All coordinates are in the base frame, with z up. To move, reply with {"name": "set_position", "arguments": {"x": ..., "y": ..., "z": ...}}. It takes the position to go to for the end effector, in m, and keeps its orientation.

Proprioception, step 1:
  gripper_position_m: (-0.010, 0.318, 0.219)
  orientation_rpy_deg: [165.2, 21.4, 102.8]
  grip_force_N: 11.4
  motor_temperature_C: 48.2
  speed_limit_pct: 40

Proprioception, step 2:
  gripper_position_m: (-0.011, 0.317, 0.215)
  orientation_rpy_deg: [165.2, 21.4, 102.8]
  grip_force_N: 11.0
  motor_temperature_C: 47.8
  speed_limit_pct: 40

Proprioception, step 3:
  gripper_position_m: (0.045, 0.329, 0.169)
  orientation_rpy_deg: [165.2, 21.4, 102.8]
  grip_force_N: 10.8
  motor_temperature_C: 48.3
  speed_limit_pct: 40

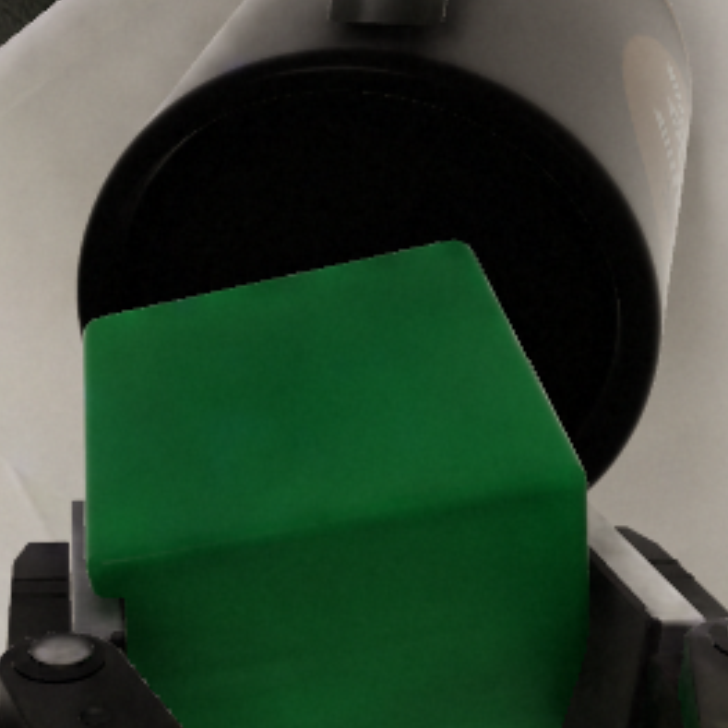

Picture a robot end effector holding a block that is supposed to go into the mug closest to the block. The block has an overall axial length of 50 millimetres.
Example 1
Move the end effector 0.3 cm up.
{"name": "set_position", "arguments": {"x": 0.045, "y": 0.329, "z": 0.172}}
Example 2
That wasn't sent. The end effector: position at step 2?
(-0.011, 0.317, 0.215)
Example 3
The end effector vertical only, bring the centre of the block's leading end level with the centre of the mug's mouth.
{"name": "set_position", "arguments": {"x": 0.045, "y": 0.329, "z": 0.147}}
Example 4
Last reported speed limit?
40%
